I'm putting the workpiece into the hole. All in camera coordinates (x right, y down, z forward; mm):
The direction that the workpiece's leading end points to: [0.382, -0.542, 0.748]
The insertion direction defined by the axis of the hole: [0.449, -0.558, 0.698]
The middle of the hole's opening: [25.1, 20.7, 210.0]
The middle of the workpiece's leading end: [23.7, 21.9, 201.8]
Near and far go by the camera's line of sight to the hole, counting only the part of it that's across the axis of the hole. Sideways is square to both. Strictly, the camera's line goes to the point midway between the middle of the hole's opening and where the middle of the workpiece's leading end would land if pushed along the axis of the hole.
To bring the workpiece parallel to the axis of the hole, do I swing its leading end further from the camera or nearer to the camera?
Nearer
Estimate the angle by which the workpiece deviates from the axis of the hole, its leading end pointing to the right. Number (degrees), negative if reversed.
-3.2
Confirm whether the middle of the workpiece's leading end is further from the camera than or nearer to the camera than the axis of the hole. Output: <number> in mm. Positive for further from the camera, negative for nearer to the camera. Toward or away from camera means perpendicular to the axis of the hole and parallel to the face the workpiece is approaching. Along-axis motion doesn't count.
-4.7
